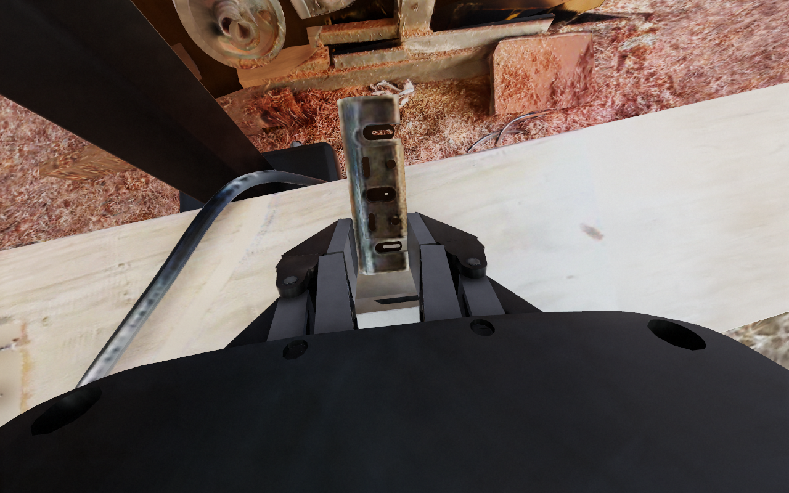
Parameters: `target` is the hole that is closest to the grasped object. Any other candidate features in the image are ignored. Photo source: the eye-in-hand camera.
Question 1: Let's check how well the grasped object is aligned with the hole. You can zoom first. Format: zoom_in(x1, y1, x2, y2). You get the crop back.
zoom_in(200, 90, 520, 410)
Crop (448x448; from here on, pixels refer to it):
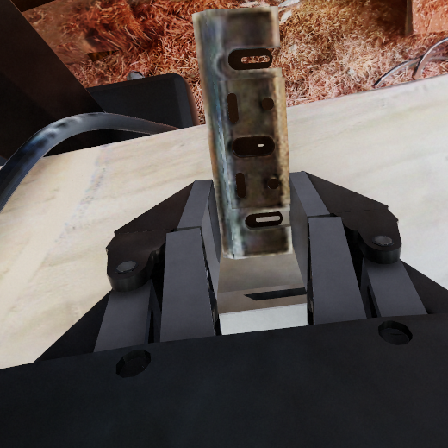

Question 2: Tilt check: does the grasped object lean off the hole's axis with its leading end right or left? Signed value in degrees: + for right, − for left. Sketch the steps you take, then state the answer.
Leading end at (258, 255)
50 mm back along its center line: (245, 118)
If it were straight, that would be at (243, 118)
The difference has a component of 1.5 px right
At about 3.02 px/mm, that's 1.5 / 3.02 = 0.5 mm
Its rear end leans asin(0.5 / 50) = 1° that way, so its leading end points left
Final answer: -1

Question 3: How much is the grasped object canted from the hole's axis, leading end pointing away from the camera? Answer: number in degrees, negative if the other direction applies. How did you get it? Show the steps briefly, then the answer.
If it were straight, the grasped object would be seen about 64° from end-on
It's seen about 66° from end-on
Its rear end leans 66 - 64 = 2° farther from the camera, so its leading end points closer to the camera
Final answer: -2

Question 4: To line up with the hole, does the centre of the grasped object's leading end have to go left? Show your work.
Leading end at (258, 255), hole at (280, 293)
Gap along the axis ≈ 16.6 mm
Pushed straight in, it lands at (261, 293)
Its miss has a component of 18.0 px left
Scale that way ≈ 2.52 px/mm
Offset = 18.0 / 2.52 = 7.1 mm
Final answer: No

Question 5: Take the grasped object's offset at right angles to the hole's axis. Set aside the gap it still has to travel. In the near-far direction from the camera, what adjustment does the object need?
Move it nearer the camera.

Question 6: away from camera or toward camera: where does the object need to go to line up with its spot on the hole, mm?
toward camera, 1.9 mm
